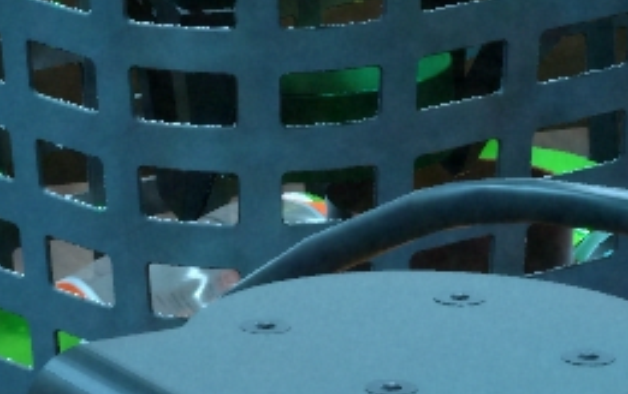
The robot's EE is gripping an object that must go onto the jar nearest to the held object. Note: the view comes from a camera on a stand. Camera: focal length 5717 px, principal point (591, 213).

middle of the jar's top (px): (449, 190)
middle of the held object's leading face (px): (316, 147)
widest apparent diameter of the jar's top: 248 px
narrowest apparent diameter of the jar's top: 71 px
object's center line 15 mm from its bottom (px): (314, 85)
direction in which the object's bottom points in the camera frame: [0.02, 0.96, 0.27]
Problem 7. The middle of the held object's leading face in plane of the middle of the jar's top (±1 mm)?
no
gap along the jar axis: 13.6 mm
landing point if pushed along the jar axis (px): (317, 202)
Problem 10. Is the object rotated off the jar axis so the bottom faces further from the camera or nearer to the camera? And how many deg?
nearer, 1 degree
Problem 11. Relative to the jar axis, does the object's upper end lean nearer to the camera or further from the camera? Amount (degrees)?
further, 1 degree
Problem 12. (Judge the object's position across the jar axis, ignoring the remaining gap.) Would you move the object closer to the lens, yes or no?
No
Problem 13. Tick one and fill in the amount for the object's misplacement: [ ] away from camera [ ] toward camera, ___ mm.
Toward camera, 9.4 mm
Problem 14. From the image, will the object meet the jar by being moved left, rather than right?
No
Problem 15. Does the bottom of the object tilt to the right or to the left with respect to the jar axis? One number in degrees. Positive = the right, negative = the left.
1
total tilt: 2 degrees
